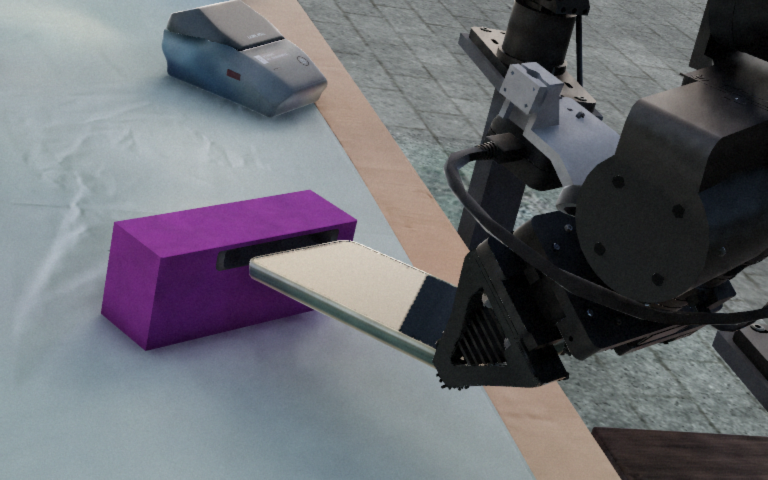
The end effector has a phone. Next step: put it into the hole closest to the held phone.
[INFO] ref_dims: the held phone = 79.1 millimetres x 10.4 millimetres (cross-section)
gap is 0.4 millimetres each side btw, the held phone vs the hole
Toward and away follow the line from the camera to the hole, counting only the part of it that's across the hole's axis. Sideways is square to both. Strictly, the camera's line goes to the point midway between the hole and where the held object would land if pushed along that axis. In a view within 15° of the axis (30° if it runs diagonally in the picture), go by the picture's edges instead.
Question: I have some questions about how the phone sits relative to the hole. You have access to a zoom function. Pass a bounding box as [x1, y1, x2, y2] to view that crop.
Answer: [160, 100, 520, 460]
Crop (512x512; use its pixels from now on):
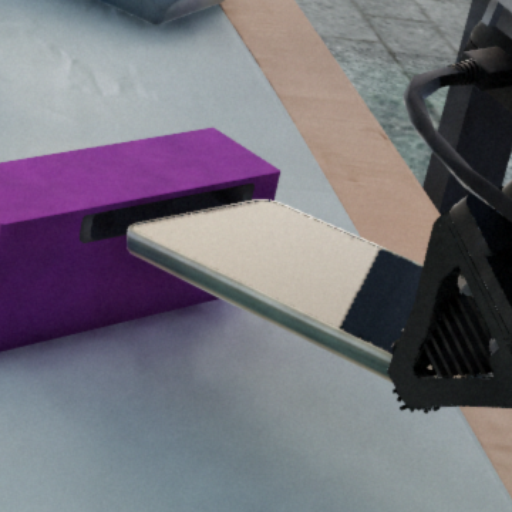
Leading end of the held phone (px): [194, 221]
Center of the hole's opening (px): [169, 212]
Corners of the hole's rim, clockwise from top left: [93, 215], [245, 185], [240, 209], [89, 240]
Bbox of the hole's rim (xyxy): [89, 185, 245, 240]
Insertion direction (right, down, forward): [-0.67, -0.43, 0.60]
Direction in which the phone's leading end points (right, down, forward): [-0.69, -0.29, 0.66]
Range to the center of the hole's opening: 82.2 cm
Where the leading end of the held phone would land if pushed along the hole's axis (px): [178, 210]
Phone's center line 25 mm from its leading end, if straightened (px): [234, 249]
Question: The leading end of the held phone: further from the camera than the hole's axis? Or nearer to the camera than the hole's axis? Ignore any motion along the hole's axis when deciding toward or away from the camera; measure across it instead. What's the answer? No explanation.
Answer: Further
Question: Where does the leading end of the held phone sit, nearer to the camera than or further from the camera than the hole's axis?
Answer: Further
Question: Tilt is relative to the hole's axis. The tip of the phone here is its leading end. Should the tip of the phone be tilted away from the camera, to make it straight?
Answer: No
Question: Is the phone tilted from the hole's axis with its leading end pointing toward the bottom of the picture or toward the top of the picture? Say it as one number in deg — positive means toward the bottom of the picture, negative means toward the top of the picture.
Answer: 7
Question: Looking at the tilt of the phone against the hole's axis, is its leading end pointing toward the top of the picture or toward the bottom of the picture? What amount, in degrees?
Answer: 7° down
